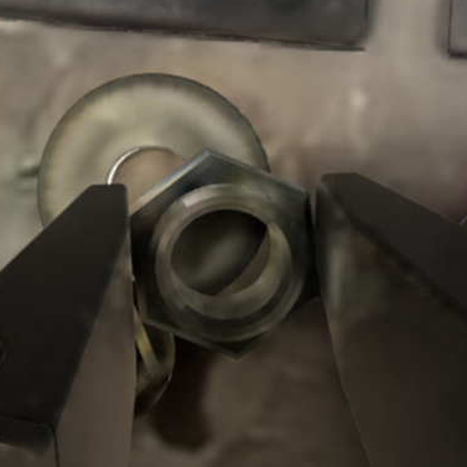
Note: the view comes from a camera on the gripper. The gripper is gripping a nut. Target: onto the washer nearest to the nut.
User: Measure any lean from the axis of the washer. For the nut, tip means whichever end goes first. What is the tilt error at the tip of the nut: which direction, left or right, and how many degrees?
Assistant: Left, 11.4°

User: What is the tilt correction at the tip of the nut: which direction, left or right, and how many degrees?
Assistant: Right, 11.4°

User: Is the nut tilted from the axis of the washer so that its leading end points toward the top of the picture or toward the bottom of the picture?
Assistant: Up

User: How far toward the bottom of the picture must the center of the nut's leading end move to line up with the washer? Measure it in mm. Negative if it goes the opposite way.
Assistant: -5.5

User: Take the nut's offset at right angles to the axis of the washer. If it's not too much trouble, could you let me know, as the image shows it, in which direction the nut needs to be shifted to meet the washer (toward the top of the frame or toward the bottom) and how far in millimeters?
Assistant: Toward the top of the frame, 5.5 mm
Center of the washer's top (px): (151, 192)
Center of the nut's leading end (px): (218, 245)
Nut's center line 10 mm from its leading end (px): (226, 265)
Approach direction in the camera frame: [0.22, -0.07, 0.97]
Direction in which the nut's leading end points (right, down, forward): [0.03, -0.13, 0.99]

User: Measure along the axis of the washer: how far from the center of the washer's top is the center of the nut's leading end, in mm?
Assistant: Unclear when looking along the axis: roughly 0 to 9 mm. A look from the side would help.
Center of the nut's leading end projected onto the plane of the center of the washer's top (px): (223, 239)
